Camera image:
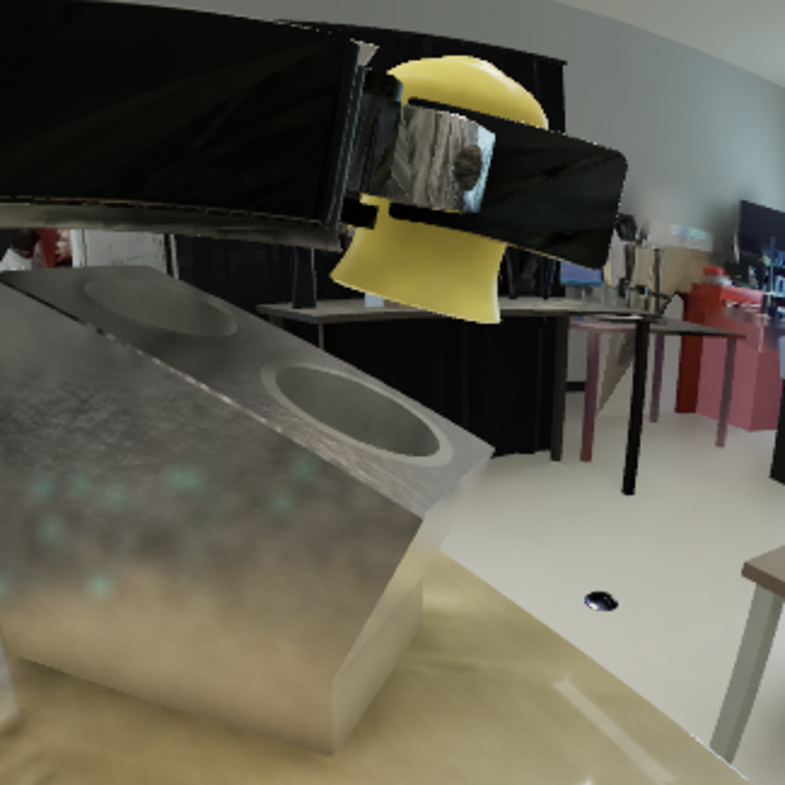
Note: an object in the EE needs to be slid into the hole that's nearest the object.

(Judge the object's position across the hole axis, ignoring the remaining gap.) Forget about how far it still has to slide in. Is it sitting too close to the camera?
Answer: No
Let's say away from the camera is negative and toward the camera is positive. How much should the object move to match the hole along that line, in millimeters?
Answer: +6.4 mm
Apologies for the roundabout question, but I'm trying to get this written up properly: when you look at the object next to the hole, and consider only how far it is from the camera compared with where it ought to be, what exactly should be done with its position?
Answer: Move it closer to the camera
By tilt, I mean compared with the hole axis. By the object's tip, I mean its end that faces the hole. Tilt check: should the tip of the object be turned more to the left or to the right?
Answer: left
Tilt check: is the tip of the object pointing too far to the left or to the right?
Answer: right
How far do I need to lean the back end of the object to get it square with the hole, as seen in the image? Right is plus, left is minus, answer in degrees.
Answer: 10°
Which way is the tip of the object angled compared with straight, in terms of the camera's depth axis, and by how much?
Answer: Toward the camera, 2°
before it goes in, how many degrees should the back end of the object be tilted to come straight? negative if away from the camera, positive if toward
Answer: +2°
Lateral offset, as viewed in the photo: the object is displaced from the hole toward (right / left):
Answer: Right
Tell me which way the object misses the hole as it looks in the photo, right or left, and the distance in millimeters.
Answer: Right, 0.9 millimeters
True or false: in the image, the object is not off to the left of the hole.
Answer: True
